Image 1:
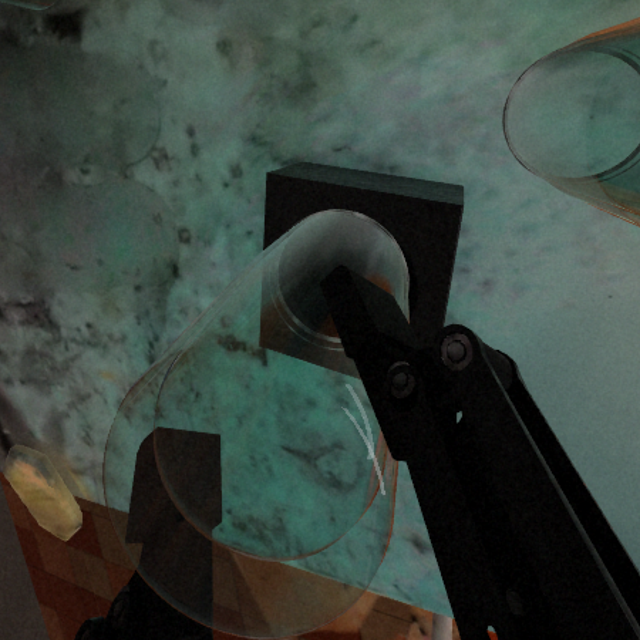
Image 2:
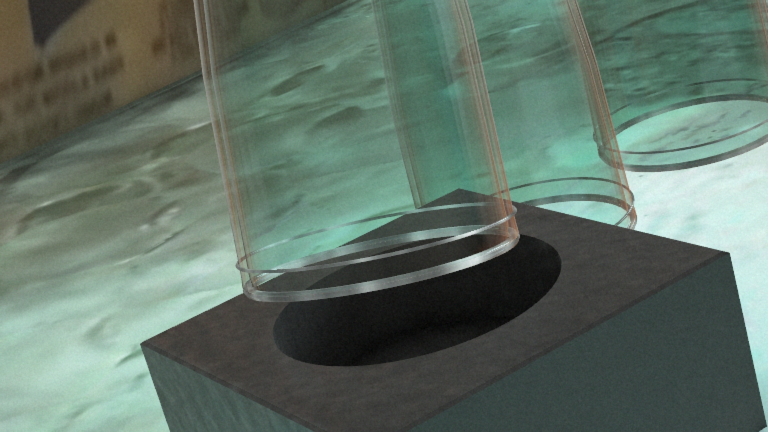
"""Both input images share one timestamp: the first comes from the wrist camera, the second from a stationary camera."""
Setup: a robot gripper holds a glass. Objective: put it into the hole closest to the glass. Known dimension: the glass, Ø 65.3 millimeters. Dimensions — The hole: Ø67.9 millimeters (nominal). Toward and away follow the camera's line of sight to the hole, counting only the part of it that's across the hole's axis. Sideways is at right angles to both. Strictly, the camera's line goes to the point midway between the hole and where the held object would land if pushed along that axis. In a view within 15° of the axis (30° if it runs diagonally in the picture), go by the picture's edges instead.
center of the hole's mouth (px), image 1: (348, 282)
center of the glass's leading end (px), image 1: (339, 276)
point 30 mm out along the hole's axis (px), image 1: (327, 315)
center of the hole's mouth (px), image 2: (415, 294)
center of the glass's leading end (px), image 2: (381, 265)
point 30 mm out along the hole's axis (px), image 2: (381, 174)
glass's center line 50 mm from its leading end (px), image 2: (338, 51)
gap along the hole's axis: 7.5 mm
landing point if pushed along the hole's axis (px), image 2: (390, 295)
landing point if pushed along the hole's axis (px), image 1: (344, 269)

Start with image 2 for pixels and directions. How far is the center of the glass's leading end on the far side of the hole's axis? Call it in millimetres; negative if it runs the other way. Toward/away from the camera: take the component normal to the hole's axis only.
4.2

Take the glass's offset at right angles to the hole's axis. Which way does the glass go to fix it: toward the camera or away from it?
Toward the camera, 4.2 mm.

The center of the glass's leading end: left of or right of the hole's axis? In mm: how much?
left, 5.6 mm

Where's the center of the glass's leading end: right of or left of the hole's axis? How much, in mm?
left, 5.6 mm

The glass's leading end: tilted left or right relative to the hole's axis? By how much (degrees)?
left, 4.5 degrees

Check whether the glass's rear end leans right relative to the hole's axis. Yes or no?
yes

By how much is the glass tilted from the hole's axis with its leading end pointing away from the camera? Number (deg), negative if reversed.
-11.8
